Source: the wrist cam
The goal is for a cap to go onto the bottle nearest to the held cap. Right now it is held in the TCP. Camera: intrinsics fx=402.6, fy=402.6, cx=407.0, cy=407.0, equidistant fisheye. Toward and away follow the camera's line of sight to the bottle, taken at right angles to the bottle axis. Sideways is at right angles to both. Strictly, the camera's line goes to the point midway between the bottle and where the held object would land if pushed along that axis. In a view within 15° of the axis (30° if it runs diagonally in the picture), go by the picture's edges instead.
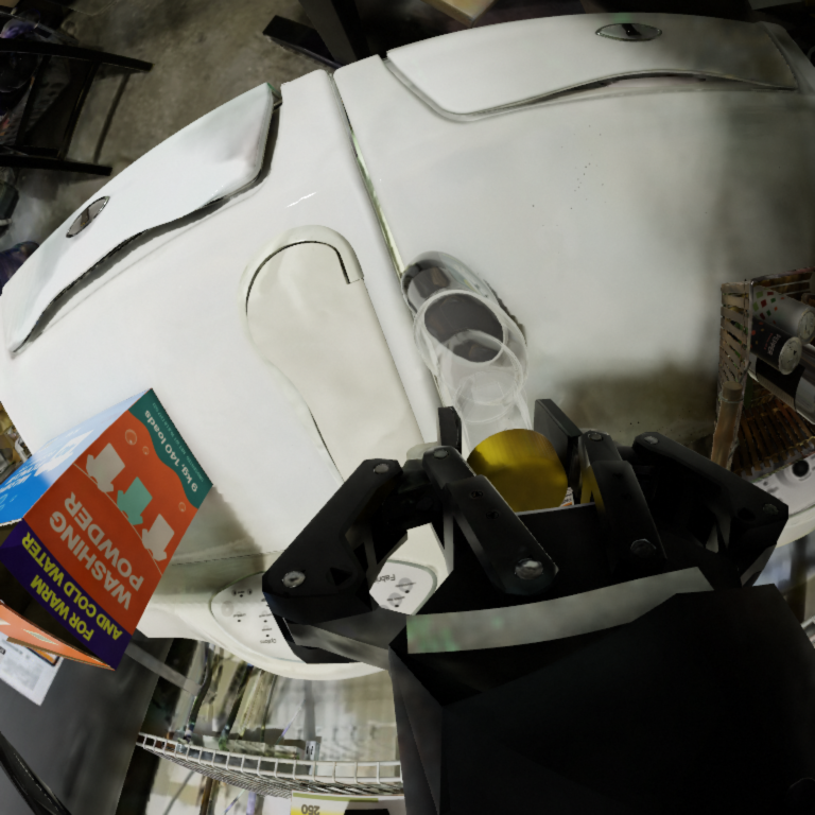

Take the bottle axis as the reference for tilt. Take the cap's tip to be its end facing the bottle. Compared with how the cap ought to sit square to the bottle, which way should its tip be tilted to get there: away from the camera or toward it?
Away from the camera
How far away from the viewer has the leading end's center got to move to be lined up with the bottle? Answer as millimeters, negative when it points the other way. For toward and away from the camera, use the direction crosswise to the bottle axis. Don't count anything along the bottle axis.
-6
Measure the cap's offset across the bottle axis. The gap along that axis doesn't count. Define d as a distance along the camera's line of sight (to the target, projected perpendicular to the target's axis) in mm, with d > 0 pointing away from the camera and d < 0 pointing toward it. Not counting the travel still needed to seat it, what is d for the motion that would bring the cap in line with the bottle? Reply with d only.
-6
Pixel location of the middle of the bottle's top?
(497, 429)
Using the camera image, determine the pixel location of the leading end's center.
(510, 467)
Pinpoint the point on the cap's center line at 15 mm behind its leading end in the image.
(520, 495)
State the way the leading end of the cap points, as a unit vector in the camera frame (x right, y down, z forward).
[-0.02, -0.51, 0.86]
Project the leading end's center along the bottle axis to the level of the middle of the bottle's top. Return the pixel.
(501, 441)
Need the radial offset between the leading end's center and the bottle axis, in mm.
6 mm
